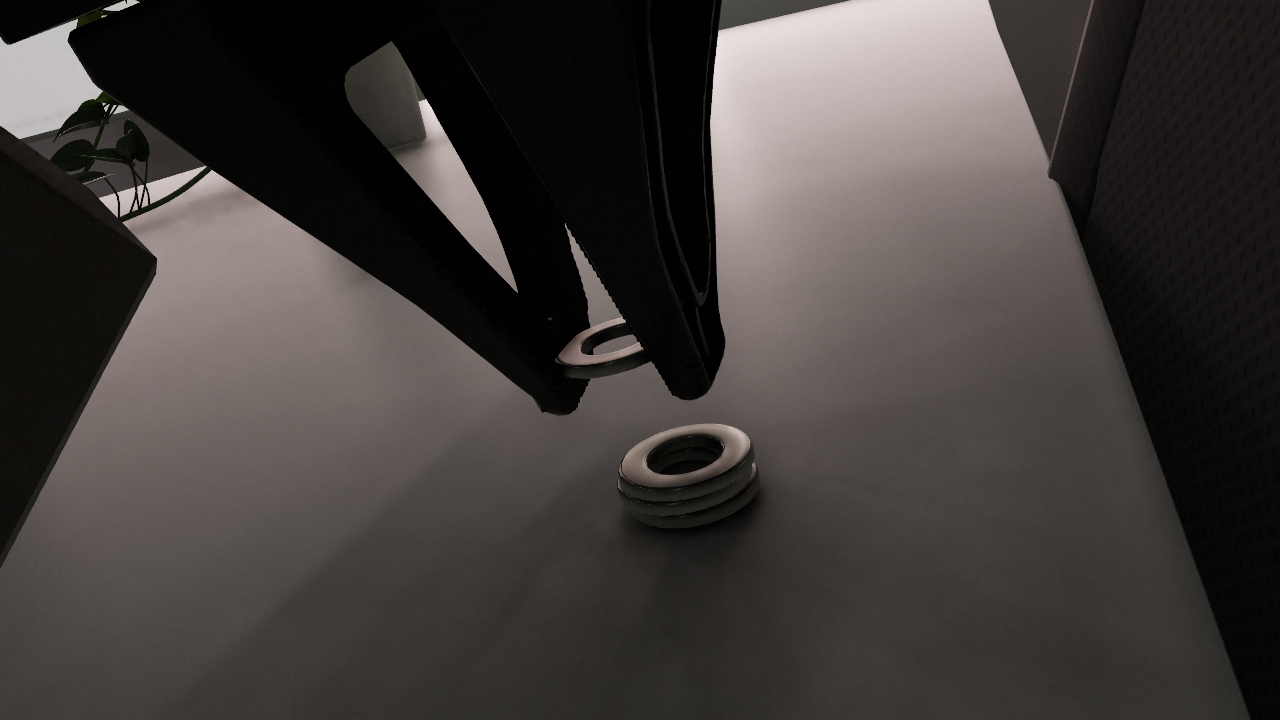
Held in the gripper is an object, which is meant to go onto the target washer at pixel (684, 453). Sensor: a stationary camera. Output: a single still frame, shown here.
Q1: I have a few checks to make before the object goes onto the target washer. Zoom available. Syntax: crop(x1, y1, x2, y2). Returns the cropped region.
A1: crop(460, 230, 790, 560)
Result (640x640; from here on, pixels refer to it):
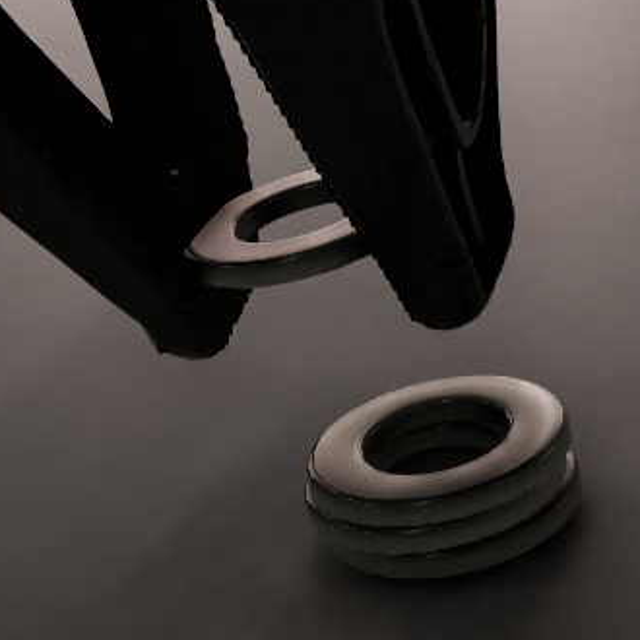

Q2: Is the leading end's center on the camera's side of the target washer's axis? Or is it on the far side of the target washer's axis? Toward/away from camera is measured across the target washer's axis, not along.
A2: Far side

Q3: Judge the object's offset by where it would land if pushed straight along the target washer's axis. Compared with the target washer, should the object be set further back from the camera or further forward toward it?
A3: Further forward

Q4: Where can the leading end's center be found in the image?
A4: [309, 232]

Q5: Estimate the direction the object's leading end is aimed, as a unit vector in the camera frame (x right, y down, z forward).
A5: [0.28, 0.90, 0.34]

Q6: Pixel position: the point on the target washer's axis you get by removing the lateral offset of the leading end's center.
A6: [396, 269]

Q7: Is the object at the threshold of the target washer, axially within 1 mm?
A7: No

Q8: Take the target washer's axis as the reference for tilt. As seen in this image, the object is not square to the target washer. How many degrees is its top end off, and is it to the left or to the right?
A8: 3 degrees, to the left

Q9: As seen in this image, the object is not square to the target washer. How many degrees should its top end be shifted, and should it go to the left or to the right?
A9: 3 degrees, to the right

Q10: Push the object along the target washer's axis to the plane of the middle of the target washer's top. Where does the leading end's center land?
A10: [347, 384]

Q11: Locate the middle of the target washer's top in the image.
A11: [434, 433]

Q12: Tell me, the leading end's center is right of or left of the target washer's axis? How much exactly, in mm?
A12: 6 mm left

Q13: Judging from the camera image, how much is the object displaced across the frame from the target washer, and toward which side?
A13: 6 mm toward the left

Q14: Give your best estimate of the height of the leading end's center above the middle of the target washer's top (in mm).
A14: 13
